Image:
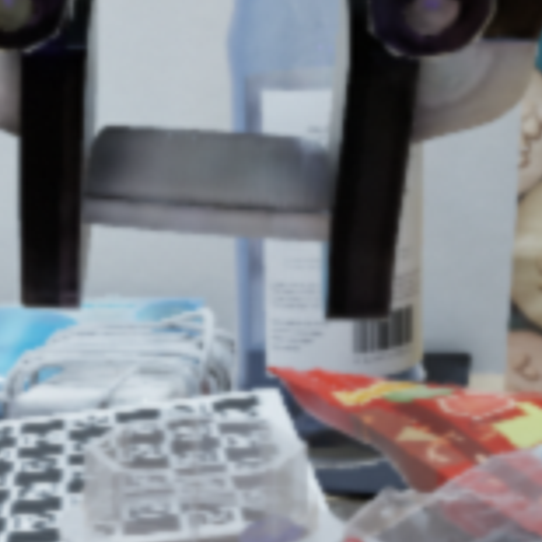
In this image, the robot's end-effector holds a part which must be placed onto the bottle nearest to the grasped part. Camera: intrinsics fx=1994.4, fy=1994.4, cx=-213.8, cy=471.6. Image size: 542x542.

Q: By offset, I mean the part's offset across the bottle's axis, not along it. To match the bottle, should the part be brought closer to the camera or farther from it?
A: Closer

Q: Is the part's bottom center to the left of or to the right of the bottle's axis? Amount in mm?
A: right, 2 mm

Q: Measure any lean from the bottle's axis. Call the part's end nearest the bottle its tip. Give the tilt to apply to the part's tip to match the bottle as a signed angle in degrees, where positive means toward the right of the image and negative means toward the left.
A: +4°

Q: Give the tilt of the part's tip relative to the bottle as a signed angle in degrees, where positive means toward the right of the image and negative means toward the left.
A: -4°

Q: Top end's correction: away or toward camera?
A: toward

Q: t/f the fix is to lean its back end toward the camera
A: true
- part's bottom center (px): (205, 237)
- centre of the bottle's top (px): (194, 444)
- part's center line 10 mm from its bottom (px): (210, 149)
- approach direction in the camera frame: [0.08, 0.96, 0.29]
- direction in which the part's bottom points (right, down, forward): [-0.02, 0.98, 0.17]
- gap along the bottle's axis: 20 mm
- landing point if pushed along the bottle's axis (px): (208, 408)
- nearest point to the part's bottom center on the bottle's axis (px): (191, 264)
